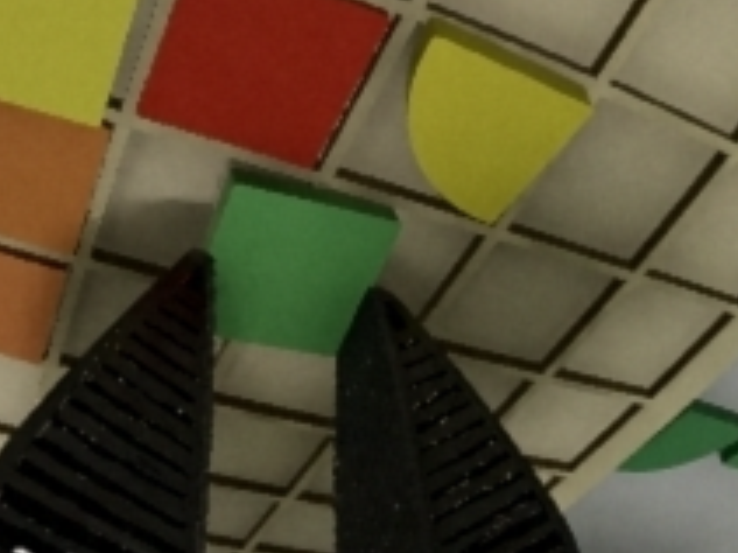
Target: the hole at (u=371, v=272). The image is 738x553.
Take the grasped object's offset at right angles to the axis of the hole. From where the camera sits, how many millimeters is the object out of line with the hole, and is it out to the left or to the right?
13.6 mm, to the left
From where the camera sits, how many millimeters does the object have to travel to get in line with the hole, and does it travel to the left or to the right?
13.6 mm, to the right
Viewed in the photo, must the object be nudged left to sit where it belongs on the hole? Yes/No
No
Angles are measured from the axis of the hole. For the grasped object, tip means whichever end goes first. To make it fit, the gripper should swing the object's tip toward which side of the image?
Right
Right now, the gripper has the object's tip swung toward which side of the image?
Left
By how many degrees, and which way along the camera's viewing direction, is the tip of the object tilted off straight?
8° away from the camera
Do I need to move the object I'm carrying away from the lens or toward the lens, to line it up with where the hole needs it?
I need to move it away from the lens.
